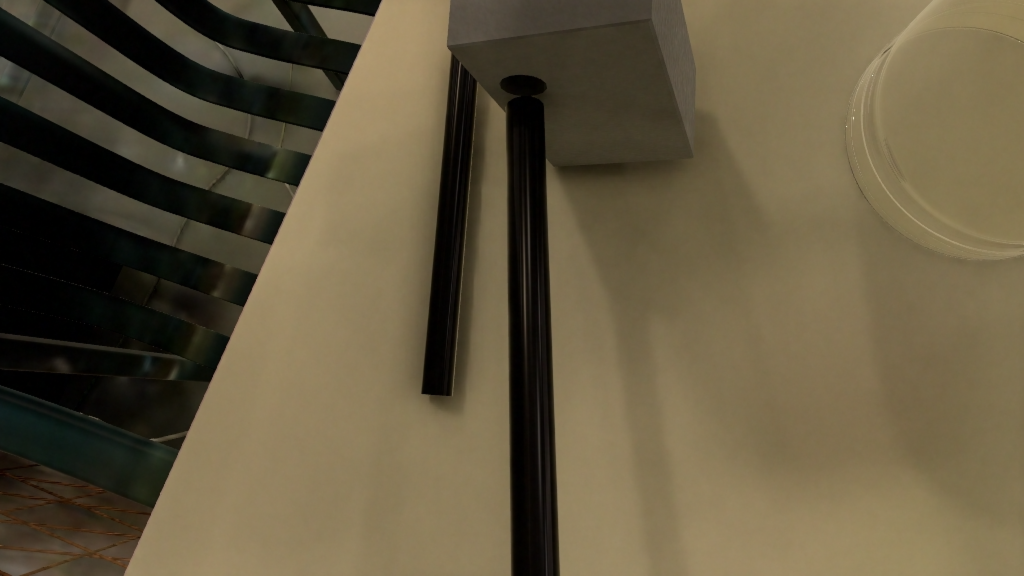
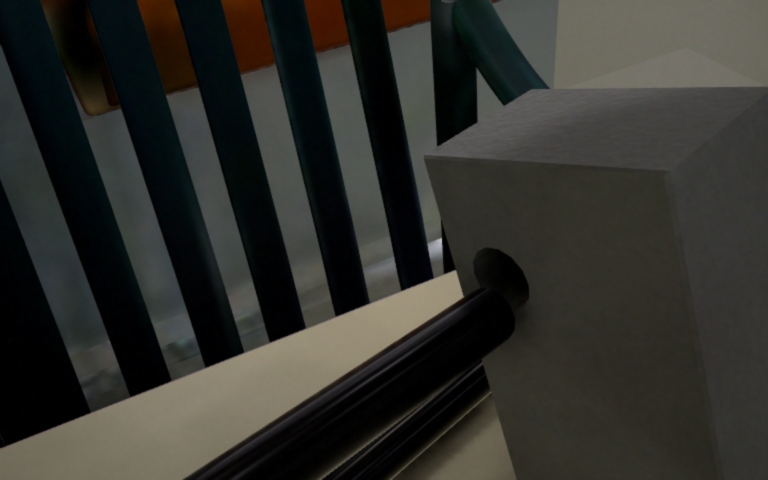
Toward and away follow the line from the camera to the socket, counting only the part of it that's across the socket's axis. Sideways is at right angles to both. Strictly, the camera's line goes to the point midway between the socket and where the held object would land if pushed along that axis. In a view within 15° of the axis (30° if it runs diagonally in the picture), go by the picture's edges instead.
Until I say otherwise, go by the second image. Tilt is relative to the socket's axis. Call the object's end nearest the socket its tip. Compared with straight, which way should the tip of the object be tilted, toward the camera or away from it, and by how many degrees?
Toward the camera, 12°
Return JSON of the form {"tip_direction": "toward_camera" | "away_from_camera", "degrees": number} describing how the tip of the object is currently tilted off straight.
{"tip_direction": "away_from_camera", "degrees": 12}
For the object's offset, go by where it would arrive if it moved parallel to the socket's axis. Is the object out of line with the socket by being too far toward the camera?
No
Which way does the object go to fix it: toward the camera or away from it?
Toward the camera, 4.9 mm.
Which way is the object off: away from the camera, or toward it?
away
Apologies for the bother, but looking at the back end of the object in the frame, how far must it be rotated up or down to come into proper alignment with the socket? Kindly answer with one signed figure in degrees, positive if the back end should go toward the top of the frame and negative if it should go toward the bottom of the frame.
-3°
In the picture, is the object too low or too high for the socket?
It's too low in the picture.
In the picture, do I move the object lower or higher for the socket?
Move it higher in the picture.
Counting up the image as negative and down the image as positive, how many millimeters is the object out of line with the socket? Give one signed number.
+4.2 mm
